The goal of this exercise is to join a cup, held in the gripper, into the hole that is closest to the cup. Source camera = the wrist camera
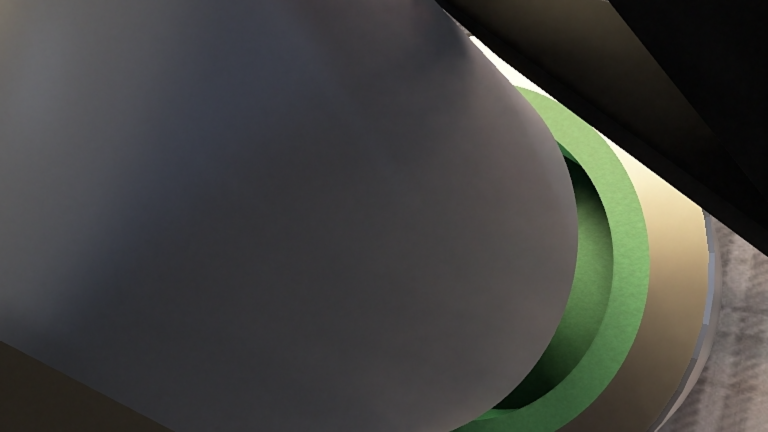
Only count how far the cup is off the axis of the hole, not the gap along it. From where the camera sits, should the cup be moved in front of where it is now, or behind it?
behind
